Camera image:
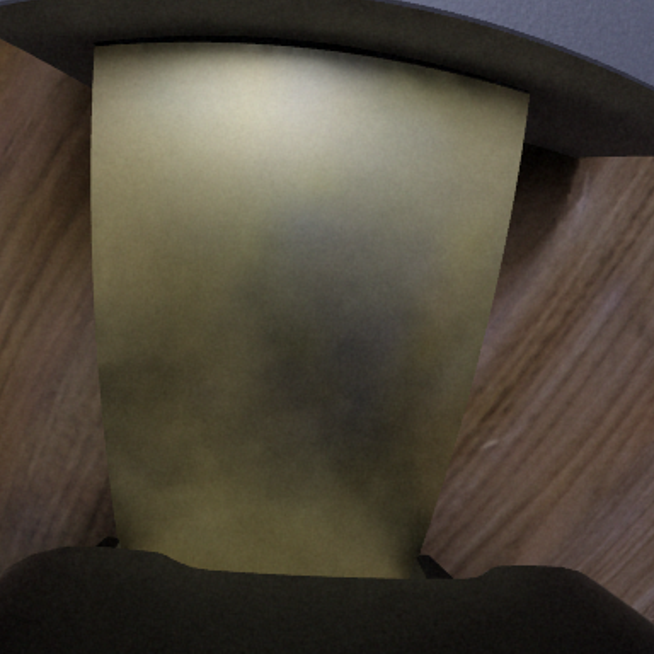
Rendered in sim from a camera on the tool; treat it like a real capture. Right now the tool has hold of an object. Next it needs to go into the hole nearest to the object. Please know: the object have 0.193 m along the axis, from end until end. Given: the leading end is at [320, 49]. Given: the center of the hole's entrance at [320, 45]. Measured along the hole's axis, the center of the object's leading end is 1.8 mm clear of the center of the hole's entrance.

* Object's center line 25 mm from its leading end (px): [308, 180]
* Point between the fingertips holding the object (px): [264, 563]
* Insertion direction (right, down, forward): [0.08, -0.89, -0.45]
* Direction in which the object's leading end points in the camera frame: [0.08, -0.84, -0.54]
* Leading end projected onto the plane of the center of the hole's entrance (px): [321, 40]
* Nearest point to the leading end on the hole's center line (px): [319, 54]
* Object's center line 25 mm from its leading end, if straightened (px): [309, 180]
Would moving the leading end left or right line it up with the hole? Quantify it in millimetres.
Left, 0.1 mm
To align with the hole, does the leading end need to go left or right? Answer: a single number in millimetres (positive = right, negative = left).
-0.1
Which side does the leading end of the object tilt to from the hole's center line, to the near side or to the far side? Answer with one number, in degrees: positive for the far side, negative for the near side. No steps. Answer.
-6
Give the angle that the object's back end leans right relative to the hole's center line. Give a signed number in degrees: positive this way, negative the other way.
0
